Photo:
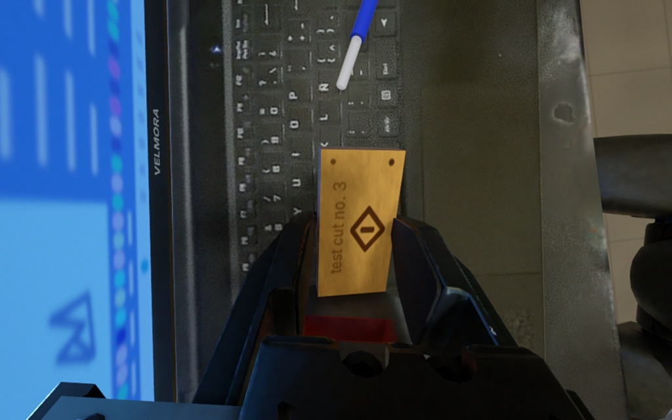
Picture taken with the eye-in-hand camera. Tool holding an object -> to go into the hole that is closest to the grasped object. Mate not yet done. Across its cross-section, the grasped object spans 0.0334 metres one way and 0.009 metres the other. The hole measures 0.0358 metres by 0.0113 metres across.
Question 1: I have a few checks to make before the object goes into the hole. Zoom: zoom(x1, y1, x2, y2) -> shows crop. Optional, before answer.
zoom(220, 110, 500, 390)
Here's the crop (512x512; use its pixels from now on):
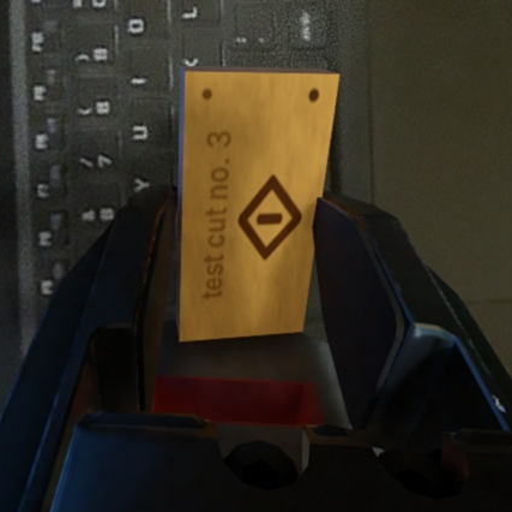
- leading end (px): (238, 325)
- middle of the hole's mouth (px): (230, 399)
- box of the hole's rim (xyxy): [148, 376, 313, 425]
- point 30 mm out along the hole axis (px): (240, 288)
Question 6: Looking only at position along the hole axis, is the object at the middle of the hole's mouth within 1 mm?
no
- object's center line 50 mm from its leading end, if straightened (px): (255, 149)
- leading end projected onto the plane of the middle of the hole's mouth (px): (237, 335)
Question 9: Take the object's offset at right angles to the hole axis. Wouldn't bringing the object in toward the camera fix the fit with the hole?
Yes
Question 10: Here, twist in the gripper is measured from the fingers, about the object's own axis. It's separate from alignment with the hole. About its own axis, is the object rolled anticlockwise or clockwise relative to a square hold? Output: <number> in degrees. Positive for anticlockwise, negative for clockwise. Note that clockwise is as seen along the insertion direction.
11
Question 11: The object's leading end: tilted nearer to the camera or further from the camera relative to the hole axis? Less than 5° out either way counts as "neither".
neither
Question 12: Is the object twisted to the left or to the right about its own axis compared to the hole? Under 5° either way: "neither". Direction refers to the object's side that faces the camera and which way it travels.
right
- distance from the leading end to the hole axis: 22.0 mm
